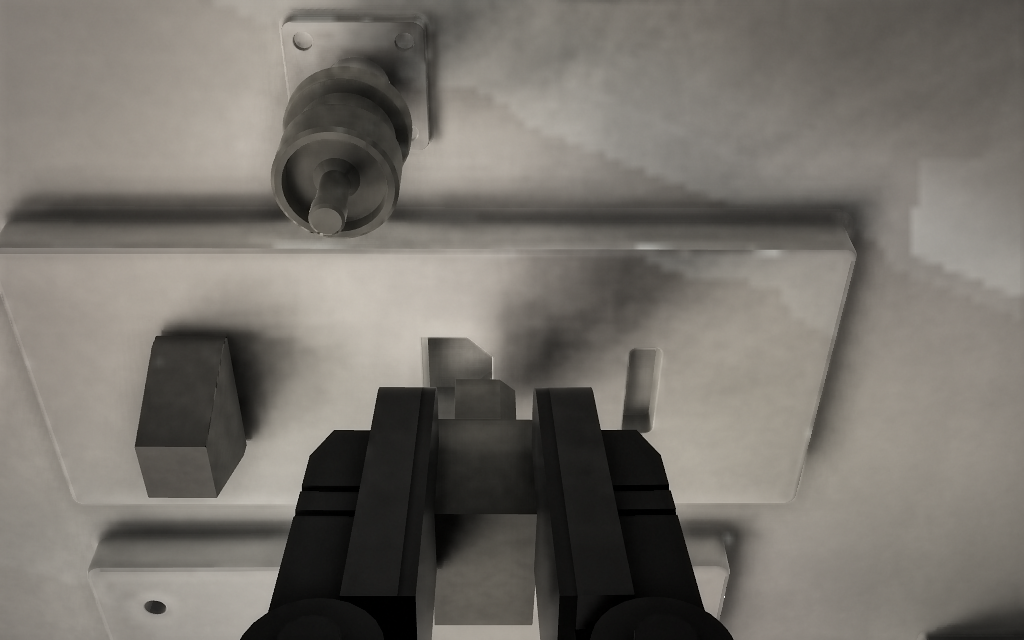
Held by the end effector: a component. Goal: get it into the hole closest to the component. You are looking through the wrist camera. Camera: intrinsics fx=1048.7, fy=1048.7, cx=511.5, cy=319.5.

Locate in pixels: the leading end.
[484, 423]

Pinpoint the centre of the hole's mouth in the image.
[458, 387]

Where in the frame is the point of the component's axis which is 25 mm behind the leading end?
[484, 567]

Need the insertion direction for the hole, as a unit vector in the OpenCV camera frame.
[-0.01, -0.61, 0.79]

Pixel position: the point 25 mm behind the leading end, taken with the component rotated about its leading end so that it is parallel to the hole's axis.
[483, 565]

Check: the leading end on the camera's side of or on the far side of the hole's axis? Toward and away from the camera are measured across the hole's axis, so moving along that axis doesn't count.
Camera's side

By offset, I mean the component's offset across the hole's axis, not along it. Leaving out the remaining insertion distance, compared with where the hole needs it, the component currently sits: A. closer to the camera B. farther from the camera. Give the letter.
A
